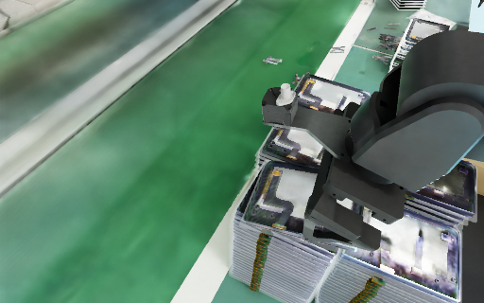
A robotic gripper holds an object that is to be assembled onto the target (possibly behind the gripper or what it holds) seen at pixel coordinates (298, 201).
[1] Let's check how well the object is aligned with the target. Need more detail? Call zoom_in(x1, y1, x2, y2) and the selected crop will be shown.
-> zoom_in(200, 63, 440, 303)
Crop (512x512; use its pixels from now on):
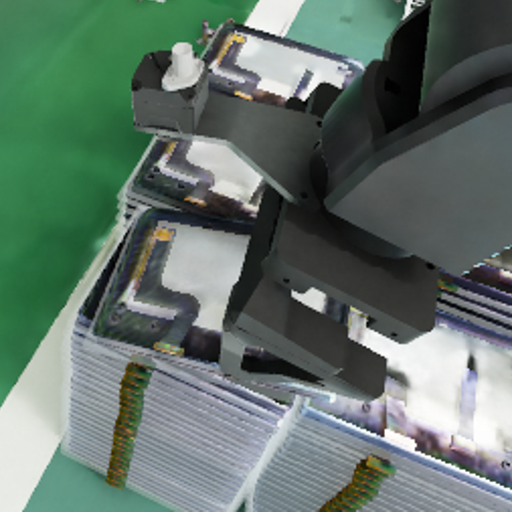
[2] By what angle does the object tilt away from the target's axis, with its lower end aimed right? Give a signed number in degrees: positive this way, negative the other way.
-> 10.1
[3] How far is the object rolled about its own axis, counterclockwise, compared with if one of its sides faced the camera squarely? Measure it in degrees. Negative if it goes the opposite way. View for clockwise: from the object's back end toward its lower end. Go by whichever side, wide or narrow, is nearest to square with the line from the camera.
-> -15.3
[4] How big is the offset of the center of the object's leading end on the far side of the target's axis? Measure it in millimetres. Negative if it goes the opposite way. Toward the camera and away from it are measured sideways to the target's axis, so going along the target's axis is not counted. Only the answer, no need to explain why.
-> -9.6
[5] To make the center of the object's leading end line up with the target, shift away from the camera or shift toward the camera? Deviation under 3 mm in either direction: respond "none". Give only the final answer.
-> Away
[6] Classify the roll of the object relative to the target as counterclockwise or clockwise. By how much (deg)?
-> Counterclockwise, 6.2°
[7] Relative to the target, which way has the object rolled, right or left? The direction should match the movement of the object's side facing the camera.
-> Right
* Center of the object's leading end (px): (227, 296)
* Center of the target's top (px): (209, 295)
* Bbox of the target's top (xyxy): [75, 203, 336, 412]
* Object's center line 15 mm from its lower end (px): (227, 280)
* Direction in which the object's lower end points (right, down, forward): [0.16, 0.67, 0.72]
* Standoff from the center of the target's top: 17.7 mm
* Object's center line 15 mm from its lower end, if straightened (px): (232, 280)
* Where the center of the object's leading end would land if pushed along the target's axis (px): (222, 314)
